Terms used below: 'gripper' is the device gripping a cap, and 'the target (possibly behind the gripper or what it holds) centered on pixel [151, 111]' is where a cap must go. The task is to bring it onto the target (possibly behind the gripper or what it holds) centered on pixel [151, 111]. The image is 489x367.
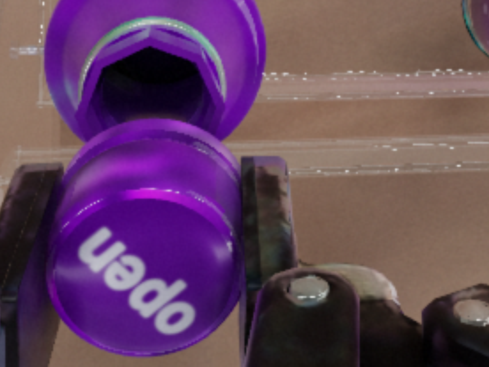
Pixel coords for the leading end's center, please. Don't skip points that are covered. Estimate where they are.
(154, 204)
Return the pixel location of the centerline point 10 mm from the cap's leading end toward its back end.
(149, 244)
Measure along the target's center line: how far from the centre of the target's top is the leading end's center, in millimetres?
Hard to tell when looking along the axis: roughly 0 to 12 mm. A side view would settle it.
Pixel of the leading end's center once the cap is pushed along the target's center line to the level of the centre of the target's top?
(155, 187)
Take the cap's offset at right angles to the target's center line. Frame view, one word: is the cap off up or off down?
down
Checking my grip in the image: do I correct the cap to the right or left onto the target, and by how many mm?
Left, 0.7 mm
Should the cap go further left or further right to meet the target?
left
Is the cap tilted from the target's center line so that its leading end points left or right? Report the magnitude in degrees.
3° right
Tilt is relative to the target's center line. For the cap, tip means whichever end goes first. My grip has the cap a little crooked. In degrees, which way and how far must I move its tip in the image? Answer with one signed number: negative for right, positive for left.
3°
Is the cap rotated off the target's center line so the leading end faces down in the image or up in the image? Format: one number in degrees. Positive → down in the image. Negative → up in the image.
-17
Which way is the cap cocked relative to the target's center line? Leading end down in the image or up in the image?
Up
